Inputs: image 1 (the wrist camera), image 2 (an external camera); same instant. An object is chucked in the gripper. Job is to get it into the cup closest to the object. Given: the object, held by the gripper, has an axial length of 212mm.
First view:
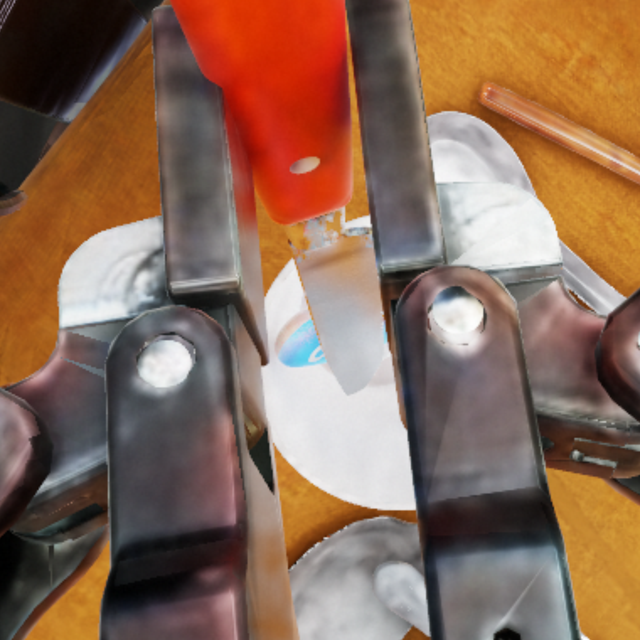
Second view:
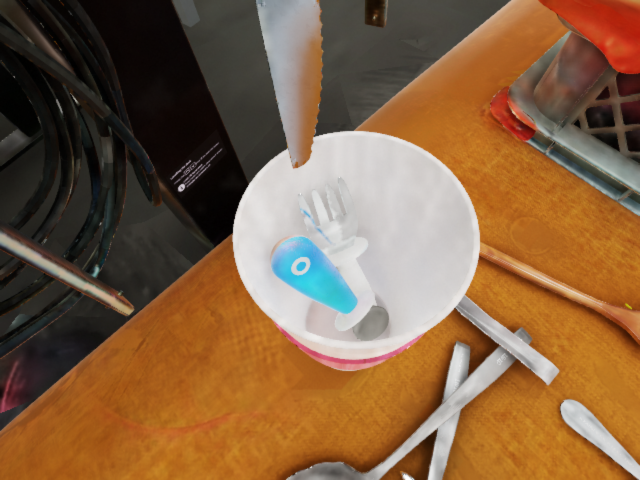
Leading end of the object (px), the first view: (354, 392)
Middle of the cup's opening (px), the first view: (402, 363)
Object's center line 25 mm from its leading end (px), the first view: (347, 368)
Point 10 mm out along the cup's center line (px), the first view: (404, 368)
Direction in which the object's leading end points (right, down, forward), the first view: [0.00, 0.29, 0.96]
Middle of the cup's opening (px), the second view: (353, 223)
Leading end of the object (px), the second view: (300, 167)
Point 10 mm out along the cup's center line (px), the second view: (353, 209)
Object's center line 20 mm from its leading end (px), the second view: (289, 93)
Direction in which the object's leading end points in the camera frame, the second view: [0.09, 0.76, 0.65]
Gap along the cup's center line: 34.8 mm
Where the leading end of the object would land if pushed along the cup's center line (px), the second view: (311, 226)
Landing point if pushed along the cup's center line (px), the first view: (351, 372)

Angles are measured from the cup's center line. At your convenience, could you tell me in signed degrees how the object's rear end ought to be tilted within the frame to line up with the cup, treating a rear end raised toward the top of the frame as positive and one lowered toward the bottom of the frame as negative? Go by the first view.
-23°

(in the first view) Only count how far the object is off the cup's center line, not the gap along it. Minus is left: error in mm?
-15.1 mm

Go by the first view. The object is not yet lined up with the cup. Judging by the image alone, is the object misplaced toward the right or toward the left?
Toward the left

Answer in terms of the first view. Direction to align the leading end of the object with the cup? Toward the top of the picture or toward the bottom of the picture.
Up

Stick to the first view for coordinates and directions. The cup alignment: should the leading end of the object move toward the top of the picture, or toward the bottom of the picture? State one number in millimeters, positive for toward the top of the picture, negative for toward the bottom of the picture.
2.6

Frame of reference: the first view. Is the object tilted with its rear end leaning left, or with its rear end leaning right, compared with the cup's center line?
Left

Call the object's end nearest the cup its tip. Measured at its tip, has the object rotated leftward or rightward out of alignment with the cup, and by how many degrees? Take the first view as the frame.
Rightward, 4°
